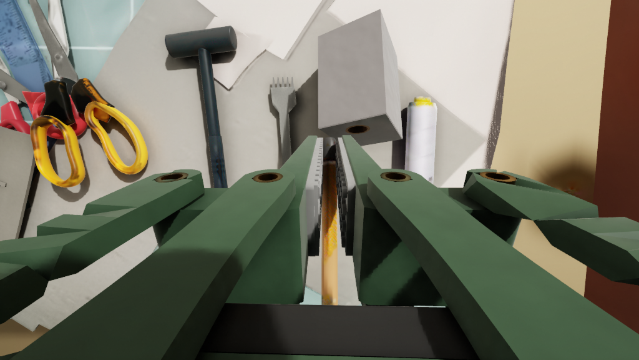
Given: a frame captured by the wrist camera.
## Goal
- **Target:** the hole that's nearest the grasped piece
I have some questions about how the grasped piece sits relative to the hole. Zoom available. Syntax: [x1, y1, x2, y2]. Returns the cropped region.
[270, 90, 400, 220]
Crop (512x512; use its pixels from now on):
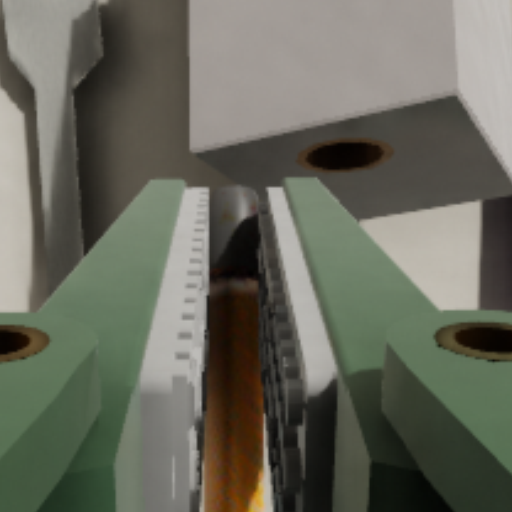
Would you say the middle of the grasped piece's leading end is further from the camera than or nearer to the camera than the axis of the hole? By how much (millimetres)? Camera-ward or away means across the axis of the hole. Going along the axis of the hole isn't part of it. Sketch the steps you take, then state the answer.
Leading end at (232, 193), hole at (344, 156)
Gap along the axis ≈ 7.2 mm
Pushed straight in, it lands at (232, 144)
Its miss has a component of 17.4 px nearer to the camera
Scale that way ≈ 2.73 px/mm
Offset = 17.4 / 2.73 = 6.4 mm
Final answer: 6.4 mm nearer
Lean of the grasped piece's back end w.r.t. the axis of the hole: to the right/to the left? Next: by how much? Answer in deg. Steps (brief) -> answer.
Leading end at (232, 193)
30 mm back along its center line: (233, 406)
If it were straight, that would be at (235, 406)
The difference has a component of 2.1 px to the left
At about 7.47 px/mm, that's 2.1 / 7.47 = 0.3 mm
Its back end leans asin(0.3 / 30) = 1° that way, so its leading end points to the right
Final answer: 1° left
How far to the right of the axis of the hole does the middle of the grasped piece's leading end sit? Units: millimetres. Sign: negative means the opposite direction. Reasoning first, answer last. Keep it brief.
Leading end at (232, 193), hole at (344, 156)
Gap along the axis ≈ 7.2 mm
Pushed straight in, it lands at (232, 144)
Its miss has a component of 112.1 px to the left
Scale that way ≈ 7.02 px/mm
Offset = 112.1 / 7.02 = 16.0 mm
Final answer: -16.0
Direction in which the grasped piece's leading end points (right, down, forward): [0.01, -0.98, 0.18]
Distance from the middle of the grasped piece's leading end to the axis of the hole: 17.2 mm
